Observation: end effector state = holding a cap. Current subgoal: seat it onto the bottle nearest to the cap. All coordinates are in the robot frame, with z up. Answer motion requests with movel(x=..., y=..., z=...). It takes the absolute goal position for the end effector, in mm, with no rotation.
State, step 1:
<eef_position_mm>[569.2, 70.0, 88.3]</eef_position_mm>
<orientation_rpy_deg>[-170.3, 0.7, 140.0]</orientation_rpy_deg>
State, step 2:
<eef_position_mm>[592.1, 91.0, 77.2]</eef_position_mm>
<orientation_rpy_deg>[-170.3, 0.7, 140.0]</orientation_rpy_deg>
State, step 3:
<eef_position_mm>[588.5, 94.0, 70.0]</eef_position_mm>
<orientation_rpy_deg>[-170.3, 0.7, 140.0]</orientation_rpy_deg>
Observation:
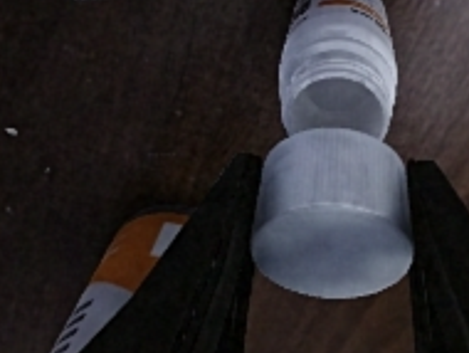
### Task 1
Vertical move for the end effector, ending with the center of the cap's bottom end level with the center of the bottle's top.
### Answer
movel(x=588.5, y=94.0, z=56.2)

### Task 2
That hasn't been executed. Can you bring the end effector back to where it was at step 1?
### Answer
movel(x=569.2, y=70.0, z=88.3)

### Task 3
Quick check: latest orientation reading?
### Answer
[-170.3, 0.7, 140.0]

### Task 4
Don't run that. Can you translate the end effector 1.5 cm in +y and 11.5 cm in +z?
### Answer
movel(x=588.5, y=109.0, z=185.0)
